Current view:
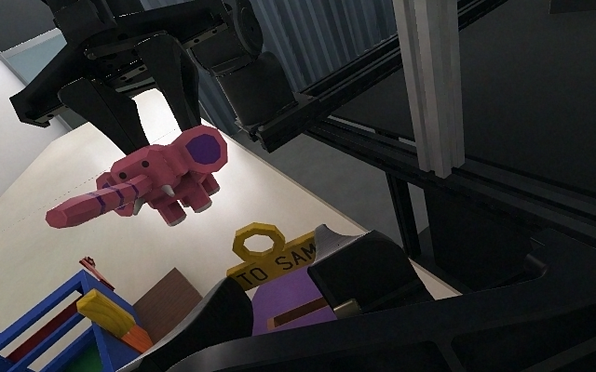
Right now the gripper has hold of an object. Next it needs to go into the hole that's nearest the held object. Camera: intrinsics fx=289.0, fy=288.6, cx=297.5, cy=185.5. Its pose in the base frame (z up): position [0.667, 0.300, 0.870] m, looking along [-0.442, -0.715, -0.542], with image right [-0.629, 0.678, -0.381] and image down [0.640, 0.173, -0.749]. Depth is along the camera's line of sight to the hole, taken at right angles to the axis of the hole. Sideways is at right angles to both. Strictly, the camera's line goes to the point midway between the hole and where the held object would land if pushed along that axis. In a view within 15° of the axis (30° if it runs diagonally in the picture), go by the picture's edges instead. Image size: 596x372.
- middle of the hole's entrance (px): (316, 304)
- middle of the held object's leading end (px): (285, 271)
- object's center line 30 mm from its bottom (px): (253, 238)
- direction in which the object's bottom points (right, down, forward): [0.47, 0.67, 0.57]
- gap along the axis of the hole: 28.3 mm
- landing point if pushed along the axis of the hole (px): (306, 300)
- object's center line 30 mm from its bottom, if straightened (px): (259, 233)
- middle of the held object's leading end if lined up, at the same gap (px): (297, 274)
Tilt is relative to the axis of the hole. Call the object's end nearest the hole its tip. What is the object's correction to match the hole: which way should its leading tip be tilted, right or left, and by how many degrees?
Left, 7 degrees
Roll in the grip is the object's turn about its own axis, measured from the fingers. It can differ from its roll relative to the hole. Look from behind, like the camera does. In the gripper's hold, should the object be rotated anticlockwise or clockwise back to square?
It should be rotated anticlockwise by 7 degrees.
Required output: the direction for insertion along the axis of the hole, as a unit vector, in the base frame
[0.00, 0.00, -1.00]
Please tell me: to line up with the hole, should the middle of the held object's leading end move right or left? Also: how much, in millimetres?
right, 3.6 mm
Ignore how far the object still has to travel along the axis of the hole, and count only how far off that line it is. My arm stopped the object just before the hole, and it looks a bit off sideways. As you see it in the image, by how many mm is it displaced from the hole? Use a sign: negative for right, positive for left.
+3.6 mm
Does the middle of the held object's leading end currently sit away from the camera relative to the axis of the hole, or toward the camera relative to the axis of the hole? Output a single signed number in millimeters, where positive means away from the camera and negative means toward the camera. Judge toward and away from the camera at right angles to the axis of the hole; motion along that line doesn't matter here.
6.4
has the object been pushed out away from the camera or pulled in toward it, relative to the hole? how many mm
pushed out away from the camera, 6.4 mm
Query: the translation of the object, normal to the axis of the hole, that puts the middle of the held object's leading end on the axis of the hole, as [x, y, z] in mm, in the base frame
[-1.3, 7.2, 0.0]
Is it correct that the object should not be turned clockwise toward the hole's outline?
Yes
